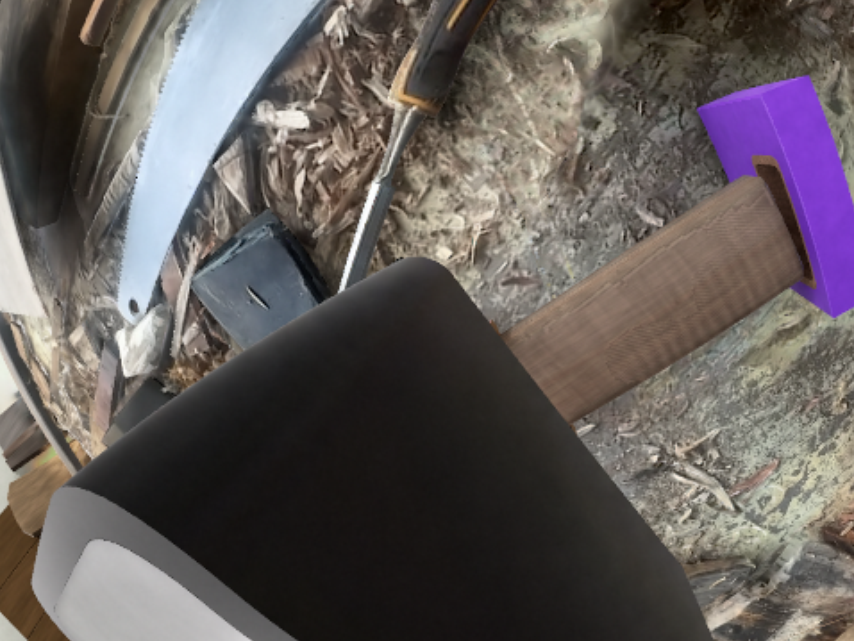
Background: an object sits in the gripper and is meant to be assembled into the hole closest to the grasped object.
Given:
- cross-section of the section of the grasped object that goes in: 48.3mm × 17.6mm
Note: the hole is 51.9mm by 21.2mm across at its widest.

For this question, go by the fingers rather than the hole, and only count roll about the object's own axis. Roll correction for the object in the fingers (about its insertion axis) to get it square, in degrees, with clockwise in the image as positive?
-3°
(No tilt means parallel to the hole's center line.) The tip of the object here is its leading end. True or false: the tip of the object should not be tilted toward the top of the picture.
True
